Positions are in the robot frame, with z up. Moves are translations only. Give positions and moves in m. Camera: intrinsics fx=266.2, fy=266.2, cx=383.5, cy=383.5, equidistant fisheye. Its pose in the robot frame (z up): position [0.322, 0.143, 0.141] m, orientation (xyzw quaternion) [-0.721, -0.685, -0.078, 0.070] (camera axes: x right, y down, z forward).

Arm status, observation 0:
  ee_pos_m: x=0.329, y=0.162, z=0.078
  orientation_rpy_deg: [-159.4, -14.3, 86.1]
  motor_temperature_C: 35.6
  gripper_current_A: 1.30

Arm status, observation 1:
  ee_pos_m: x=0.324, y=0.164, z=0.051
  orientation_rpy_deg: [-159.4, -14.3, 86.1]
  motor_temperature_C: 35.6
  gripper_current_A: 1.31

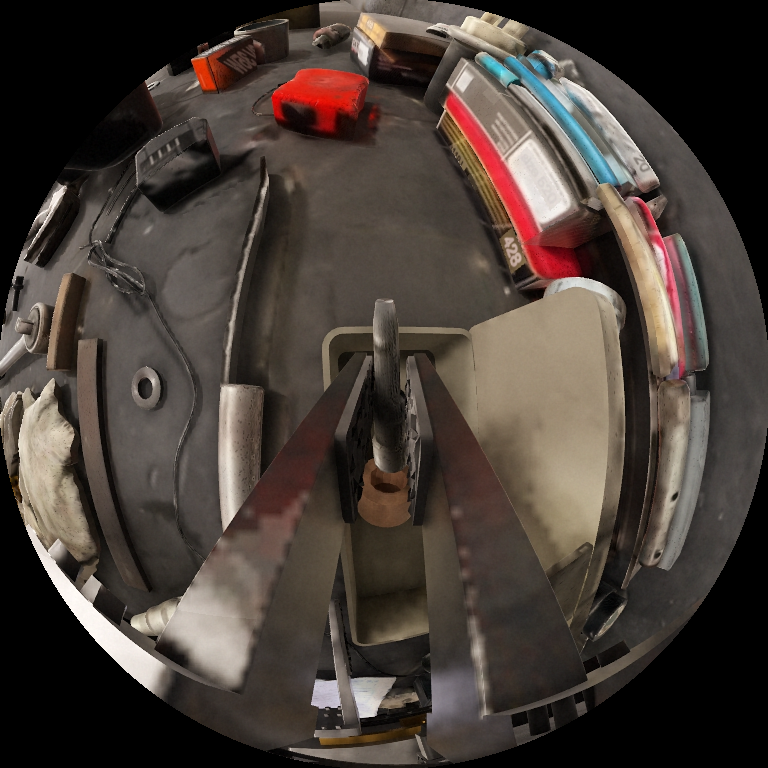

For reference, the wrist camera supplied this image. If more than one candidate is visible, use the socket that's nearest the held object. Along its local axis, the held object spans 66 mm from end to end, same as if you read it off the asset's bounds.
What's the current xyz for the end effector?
x=0.324, y=0.164, z=0.051

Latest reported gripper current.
1.31 A

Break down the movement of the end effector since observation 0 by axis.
x=-0.005, y=0.002, z=-0.027
